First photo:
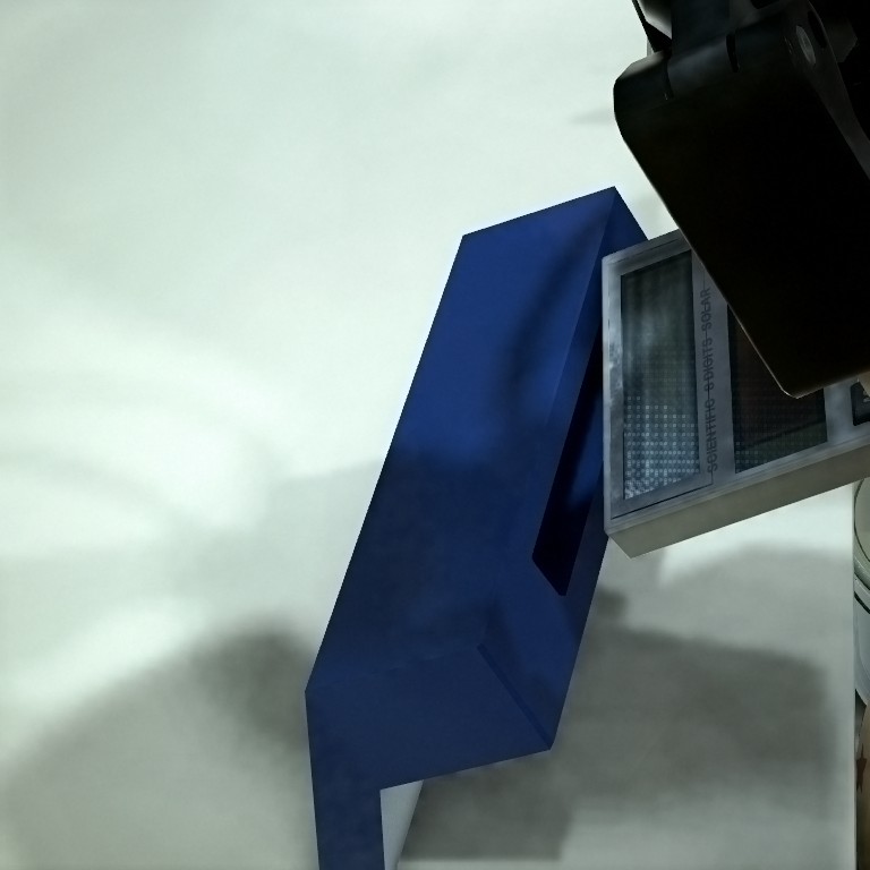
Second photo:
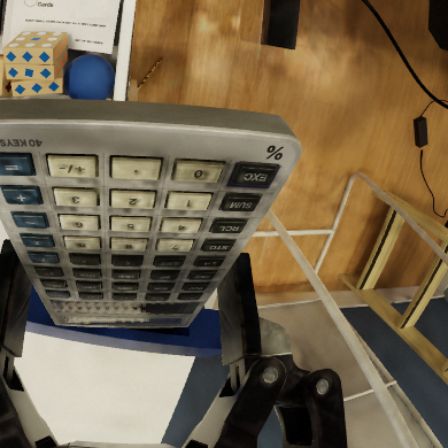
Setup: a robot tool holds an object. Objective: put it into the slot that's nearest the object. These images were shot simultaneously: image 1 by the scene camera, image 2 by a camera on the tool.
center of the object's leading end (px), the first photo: x=613, y=405
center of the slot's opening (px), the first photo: x=587, y=439
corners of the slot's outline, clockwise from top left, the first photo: x=610, y=287, x=638, y=331, x=563, y=604, x=531, y=558
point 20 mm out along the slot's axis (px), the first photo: x=689, y=410
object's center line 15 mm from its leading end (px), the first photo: x=692, y=376
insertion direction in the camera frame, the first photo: [-0.84, 0.25, 0.48]
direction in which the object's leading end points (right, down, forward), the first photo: [-0.88, 0.33, 0.34]
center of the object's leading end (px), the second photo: x=122, y=319
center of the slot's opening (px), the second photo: x=128, y=319
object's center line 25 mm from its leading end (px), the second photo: x=123, y=304
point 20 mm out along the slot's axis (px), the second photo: x=136, y=310
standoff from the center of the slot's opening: 5 mm
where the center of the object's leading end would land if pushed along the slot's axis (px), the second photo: x=120, y=321
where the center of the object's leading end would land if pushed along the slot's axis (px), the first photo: x=586, y=413

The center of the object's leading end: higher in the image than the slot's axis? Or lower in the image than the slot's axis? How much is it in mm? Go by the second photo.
lower, 2 mm

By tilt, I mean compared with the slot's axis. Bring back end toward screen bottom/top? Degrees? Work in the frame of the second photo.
Toward screen bottom, 3°

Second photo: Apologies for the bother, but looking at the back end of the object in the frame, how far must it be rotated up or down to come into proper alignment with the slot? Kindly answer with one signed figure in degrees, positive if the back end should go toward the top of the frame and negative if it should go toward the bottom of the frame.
-3°

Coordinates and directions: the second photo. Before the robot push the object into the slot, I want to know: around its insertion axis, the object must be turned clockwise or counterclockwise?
Clockwise

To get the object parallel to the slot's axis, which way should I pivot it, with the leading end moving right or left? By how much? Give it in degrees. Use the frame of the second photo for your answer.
left, 9°

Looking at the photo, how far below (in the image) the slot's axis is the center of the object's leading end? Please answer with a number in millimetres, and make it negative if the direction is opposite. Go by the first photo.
-4
